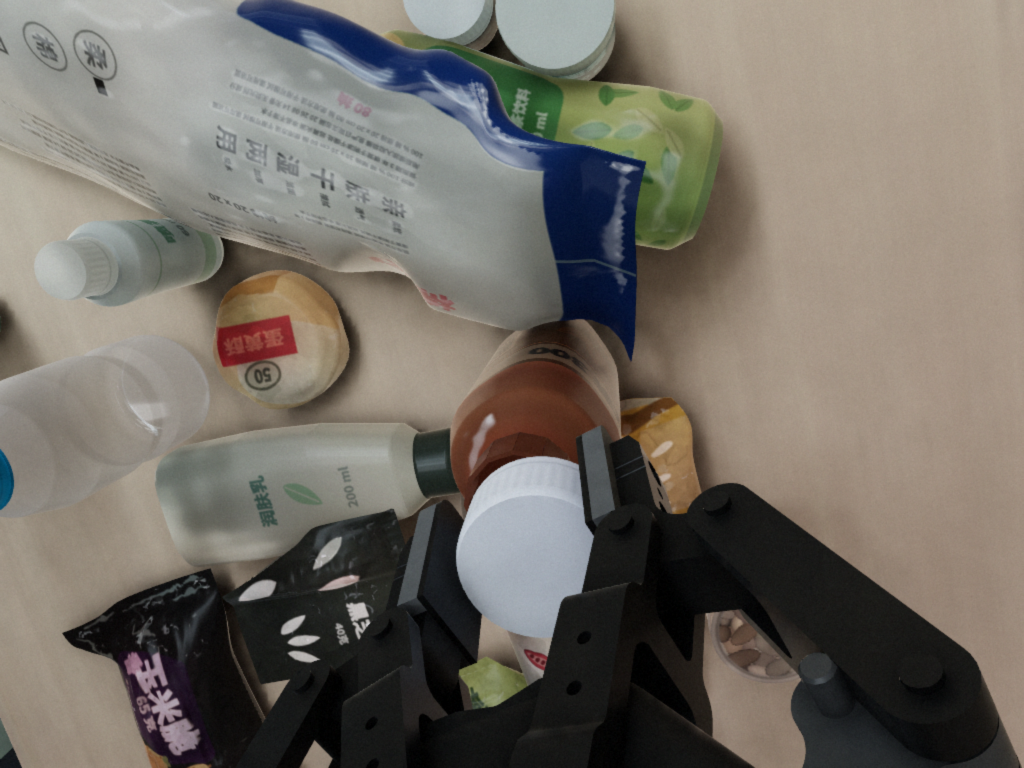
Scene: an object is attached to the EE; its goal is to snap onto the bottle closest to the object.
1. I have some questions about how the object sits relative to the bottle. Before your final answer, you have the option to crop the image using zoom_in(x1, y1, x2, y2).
zoom_in(470, 310, 790, 630)
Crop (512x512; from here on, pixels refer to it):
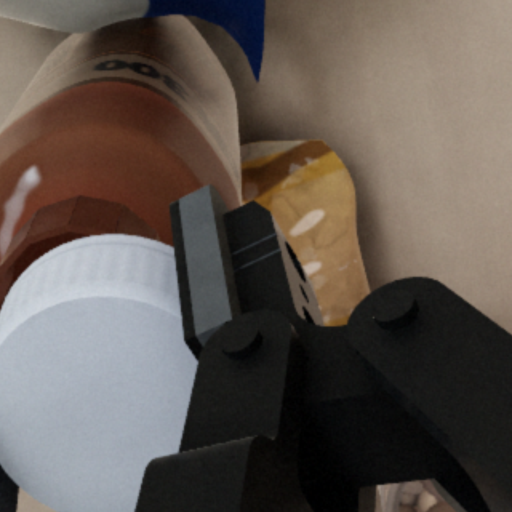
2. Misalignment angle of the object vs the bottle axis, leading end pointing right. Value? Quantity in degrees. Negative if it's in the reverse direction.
-1
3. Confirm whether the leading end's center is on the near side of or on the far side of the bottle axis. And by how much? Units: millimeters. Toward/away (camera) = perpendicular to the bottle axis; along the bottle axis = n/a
Near side, 11.2 mm
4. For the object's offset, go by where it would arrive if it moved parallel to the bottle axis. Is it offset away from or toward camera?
Toward
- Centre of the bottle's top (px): (77, 308)
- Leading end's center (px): (119, 343)
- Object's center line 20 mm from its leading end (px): (109, 410)
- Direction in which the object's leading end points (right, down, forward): [0.11, -0.31, 0.94]
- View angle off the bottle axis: 24 degrees
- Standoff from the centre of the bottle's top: 33.6 mm
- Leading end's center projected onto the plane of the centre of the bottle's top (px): (135, 265)
